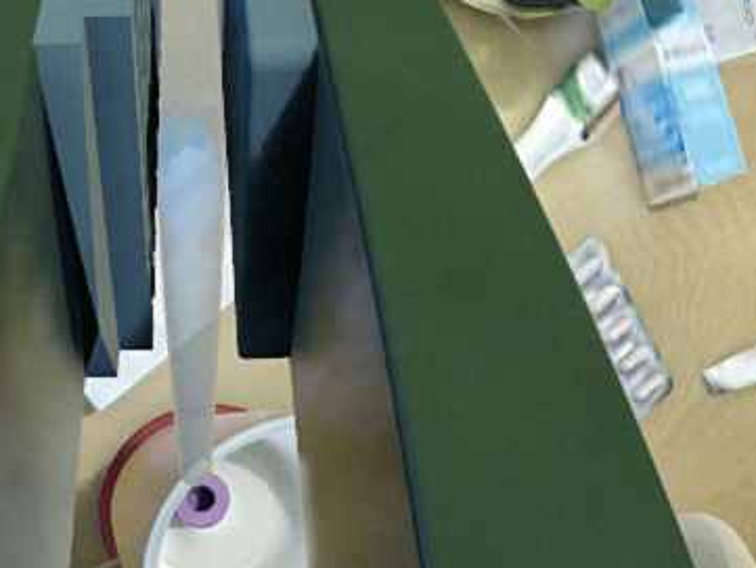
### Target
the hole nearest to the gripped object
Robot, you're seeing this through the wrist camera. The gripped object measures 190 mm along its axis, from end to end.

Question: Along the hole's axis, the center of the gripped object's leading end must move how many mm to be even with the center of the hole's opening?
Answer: Can't tell exactly from nearly end-on: roughly 83 to 117 mm. A look from the side would help.
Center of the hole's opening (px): x=200, y=498
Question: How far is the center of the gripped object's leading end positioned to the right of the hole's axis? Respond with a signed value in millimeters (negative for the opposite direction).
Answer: 0
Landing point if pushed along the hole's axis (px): x=201, y=497
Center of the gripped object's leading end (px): x=195, y=471
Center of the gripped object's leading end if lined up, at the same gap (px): x=195, y=472
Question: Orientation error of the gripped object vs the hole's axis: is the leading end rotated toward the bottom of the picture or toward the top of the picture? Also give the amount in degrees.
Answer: 7 degrees down
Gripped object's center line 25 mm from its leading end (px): x=195, y=446
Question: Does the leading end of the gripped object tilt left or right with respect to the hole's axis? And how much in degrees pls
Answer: 1 degree left
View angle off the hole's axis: 3 degrees
